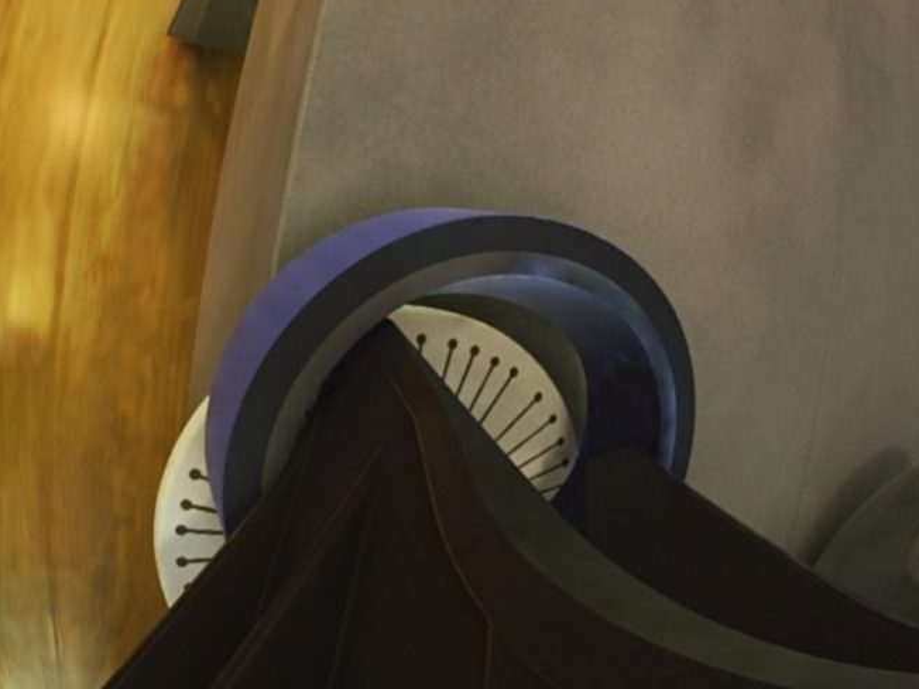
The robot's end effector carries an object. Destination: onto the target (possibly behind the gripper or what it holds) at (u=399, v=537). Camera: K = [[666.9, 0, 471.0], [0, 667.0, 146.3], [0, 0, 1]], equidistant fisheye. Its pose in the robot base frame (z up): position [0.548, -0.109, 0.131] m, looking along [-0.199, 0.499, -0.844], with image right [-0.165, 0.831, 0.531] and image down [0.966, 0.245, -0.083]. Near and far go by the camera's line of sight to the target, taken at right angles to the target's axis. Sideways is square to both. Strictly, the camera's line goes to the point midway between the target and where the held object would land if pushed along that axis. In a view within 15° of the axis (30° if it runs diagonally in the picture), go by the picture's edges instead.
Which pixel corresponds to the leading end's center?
(440, 436)
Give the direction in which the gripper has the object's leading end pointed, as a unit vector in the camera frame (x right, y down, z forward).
[-0.47, 0.04, 0.88]
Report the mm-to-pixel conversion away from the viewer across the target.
3.6
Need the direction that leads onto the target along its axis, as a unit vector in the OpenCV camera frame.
[-0.53, 0.08, 0.84]
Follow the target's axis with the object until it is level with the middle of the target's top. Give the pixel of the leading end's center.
(424, 427)
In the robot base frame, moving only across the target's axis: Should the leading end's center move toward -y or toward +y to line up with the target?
-y
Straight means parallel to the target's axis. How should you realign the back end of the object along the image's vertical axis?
Tilt it up
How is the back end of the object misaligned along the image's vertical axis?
Tilted down
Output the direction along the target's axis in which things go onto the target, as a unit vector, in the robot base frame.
[0.00, 0.00, -1.00]
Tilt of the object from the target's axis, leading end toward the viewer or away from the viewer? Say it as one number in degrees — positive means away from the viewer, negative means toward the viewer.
1
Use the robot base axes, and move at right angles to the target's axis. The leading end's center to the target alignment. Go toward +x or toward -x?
+x
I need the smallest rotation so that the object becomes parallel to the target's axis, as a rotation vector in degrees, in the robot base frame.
[-3, -4, 0]
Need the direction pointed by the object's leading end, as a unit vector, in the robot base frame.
[-0.06, 0.06, -1.00]
